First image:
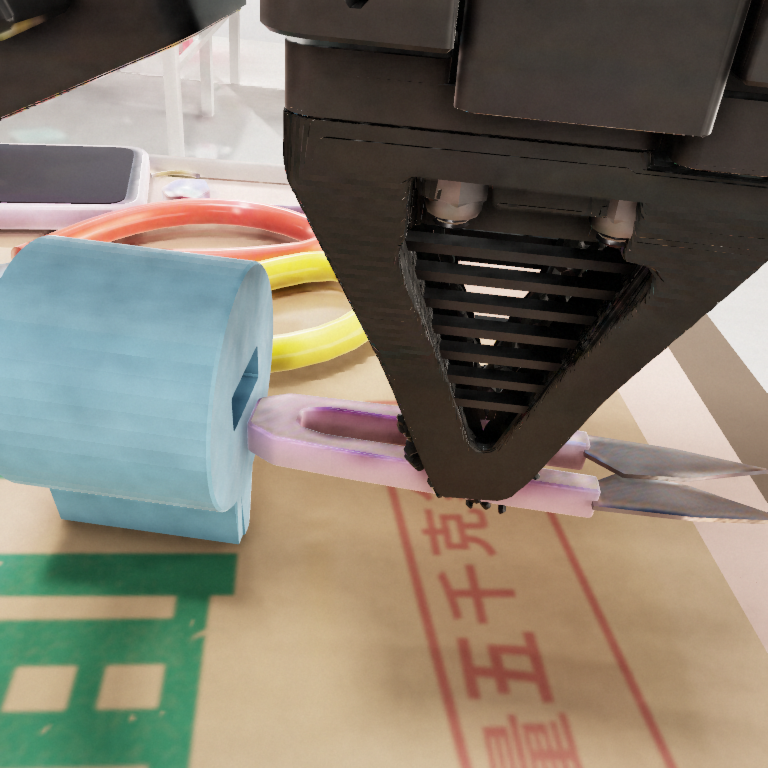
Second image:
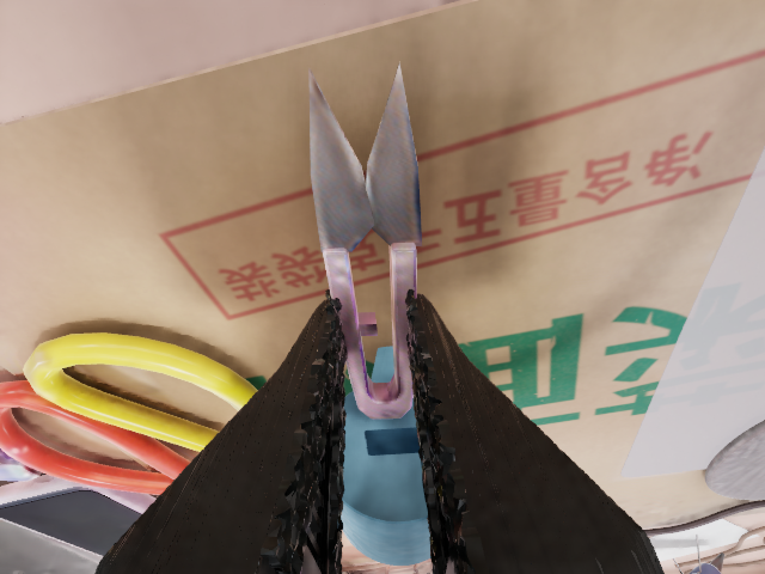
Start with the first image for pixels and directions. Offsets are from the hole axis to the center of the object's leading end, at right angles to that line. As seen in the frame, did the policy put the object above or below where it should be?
Below

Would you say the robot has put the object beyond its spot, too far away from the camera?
Yes

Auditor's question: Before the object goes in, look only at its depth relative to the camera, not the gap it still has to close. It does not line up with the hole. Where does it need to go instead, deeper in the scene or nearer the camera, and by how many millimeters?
Nearer the camera, 9.3 mm

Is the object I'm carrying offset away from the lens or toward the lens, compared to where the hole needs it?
It's offset away from the lens.
